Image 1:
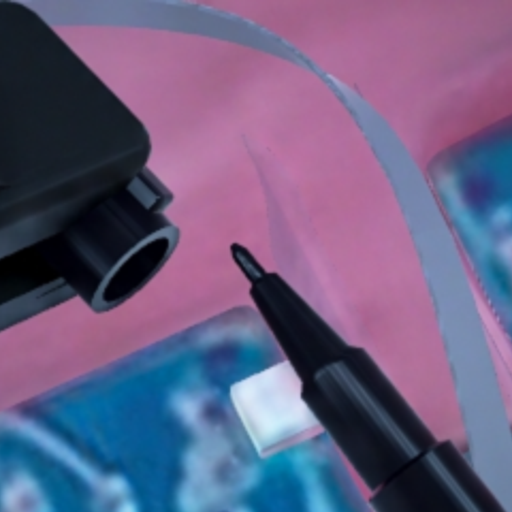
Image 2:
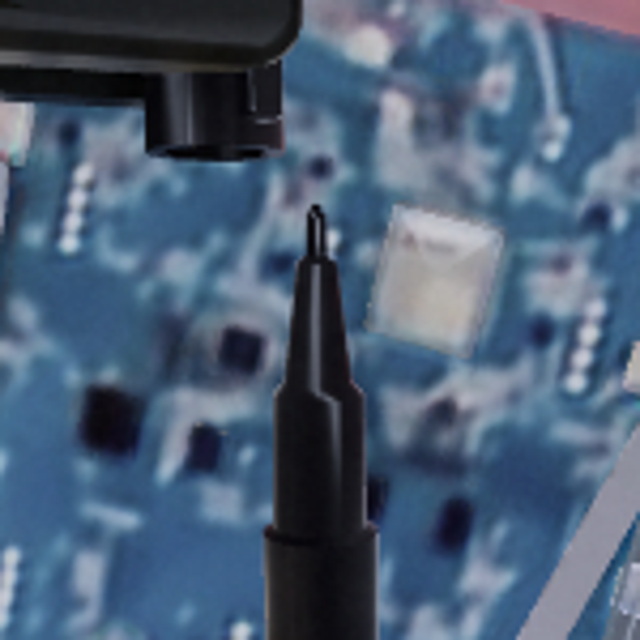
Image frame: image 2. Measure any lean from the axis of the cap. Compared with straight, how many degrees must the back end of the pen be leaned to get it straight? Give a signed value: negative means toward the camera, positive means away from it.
-11.5°
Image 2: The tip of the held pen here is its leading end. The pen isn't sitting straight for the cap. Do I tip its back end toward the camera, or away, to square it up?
Toward
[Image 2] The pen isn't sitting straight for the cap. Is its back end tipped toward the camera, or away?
Away
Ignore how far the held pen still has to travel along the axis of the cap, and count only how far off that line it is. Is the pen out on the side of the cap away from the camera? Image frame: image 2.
No
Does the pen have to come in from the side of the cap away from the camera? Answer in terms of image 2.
No
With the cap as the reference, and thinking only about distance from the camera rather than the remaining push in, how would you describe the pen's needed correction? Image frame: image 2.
Further from the camera
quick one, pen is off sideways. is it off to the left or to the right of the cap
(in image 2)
to the right
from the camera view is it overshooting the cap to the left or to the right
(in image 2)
to the right
